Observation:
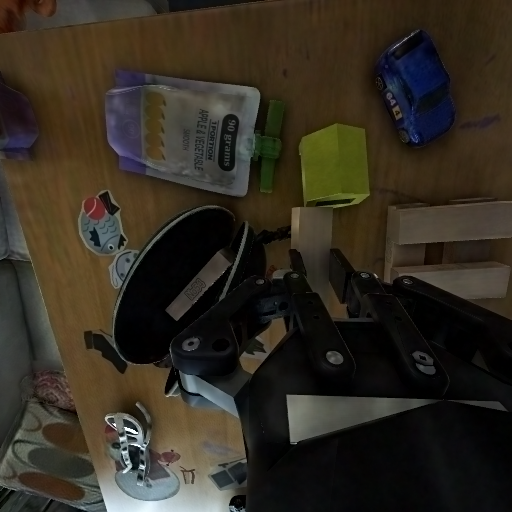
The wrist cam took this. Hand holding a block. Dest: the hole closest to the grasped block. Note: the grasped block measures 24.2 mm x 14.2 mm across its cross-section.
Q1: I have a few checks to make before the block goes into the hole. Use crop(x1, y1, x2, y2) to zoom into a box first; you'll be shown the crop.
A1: crop(270, 180, 400, 310)
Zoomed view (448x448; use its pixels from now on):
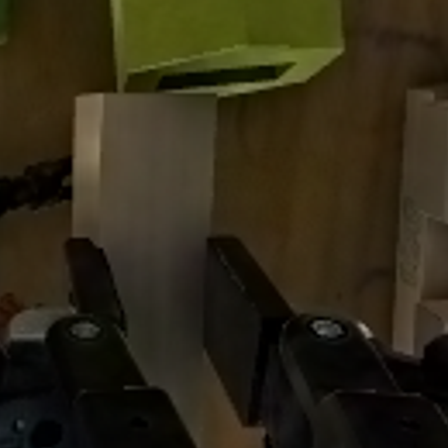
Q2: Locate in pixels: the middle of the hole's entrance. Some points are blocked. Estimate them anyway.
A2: (221, 77)
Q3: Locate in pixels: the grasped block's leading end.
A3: (144, 94)
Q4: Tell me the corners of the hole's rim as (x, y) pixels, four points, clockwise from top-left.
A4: (162, 75), (297, 62), (276, 80), (153, 91)
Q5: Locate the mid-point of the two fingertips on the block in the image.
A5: (146, 278)
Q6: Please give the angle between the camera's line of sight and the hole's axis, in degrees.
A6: 78 deg
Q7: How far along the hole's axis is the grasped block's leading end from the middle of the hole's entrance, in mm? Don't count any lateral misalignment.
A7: 2.7 mm
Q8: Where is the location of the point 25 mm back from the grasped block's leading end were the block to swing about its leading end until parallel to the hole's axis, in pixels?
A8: (152, 218)
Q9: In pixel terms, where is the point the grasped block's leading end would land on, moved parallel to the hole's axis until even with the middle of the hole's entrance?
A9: (143, 81)
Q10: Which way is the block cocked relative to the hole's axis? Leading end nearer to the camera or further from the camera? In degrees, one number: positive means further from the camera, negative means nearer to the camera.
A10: -9
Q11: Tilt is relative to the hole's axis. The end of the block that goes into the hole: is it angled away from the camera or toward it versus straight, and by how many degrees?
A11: Toward the camera, 9°
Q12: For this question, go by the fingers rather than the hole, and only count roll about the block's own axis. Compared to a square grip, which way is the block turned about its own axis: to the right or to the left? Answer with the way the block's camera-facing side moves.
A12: Right
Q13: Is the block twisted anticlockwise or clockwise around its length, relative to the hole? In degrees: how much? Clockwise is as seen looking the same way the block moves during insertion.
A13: Clockwise, 20 deg
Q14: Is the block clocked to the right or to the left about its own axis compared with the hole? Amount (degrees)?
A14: Right, 20 deg
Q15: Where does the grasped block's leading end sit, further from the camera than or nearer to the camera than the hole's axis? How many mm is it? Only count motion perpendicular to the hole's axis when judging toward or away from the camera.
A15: Hard to tell from this view: probably between 11.0 mm nearer and 2.0 mm further. I'd look again from closer, or from another side.
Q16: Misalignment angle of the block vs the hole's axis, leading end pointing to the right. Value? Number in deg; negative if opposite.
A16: 6
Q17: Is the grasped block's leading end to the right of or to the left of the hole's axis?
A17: Left
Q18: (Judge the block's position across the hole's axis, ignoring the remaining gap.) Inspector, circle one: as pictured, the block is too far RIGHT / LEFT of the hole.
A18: Left
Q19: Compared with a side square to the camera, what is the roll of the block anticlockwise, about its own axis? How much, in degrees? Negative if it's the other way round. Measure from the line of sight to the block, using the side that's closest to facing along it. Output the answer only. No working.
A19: -26
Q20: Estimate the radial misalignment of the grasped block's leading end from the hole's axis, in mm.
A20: 16.2 mm
